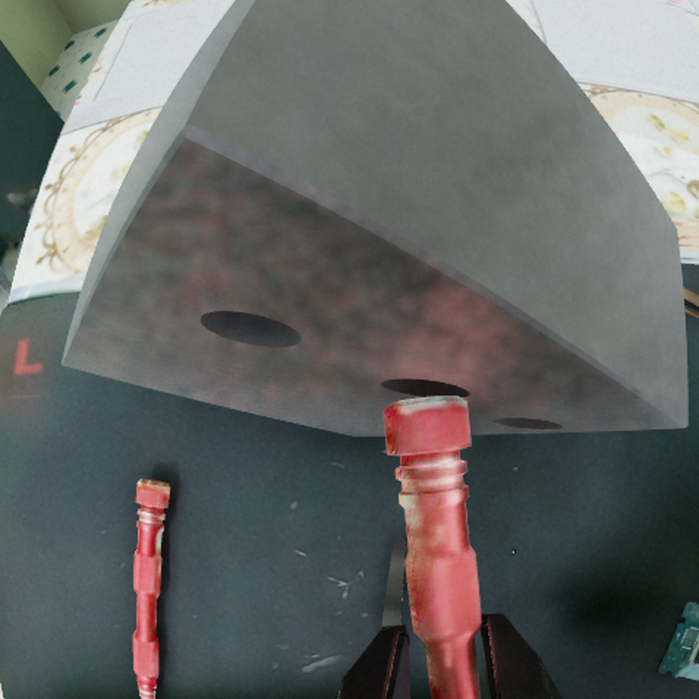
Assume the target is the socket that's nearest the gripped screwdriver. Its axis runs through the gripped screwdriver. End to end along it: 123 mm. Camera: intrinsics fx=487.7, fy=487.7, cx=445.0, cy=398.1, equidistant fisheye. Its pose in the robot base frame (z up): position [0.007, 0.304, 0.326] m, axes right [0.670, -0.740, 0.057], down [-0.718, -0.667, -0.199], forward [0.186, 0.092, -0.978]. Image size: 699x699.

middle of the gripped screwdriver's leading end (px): [424, 399]
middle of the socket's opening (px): [425, 389]
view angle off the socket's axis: 77.4 degrees
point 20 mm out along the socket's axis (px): [413, 496]
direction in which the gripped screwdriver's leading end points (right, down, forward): [-0.10, -0.99, 0.09]
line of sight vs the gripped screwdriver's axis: 84.5 degrees
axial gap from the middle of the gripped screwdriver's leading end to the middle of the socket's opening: 2 mm
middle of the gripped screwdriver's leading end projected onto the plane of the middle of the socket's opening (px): [426, 388]
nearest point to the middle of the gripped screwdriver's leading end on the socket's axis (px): [424, 400]
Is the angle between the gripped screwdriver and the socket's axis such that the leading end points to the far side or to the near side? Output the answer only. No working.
near side
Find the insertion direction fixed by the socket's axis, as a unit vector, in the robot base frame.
[0.81, 0.59, 0.00]
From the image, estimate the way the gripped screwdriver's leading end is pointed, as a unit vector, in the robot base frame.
[0.66, 0.74, 0.10]
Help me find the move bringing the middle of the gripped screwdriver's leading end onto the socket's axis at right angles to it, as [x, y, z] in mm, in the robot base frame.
[-0.1, 0.1, -0.2]
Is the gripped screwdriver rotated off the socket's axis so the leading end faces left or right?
left
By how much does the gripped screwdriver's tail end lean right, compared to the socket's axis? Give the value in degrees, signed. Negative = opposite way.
+12.1
